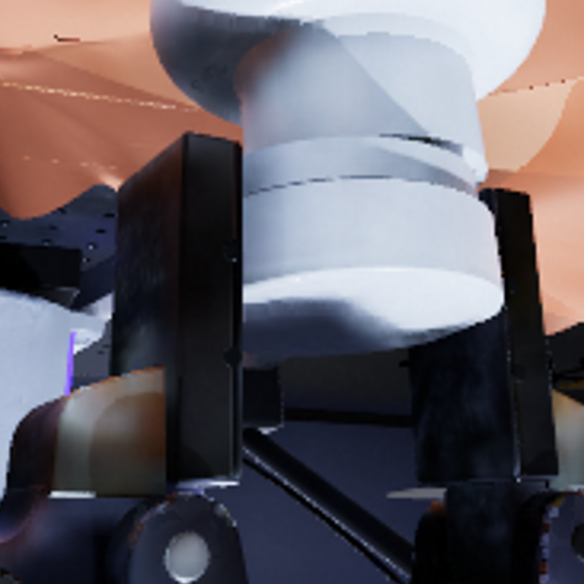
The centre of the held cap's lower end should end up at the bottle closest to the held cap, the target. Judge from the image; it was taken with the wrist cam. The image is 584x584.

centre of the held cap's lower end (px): (335, 195)
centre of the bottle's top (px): (366, 185)
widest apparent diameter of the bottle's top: 242 px
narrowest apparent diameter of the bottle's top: 87 px
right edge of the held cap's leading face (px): (474, 184)
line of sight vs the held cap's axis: 68.5°
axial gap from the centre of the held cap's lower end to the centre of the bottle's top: 1.7 mm
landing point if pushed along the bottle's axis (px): (334, 183)

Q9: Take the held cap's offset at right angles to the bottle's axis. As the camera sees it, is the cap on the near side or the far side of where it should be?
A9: the near side

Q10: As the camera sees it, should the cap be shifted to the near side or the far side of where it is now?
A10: the far side
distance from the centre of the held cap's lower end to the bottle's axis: 4.7 mm
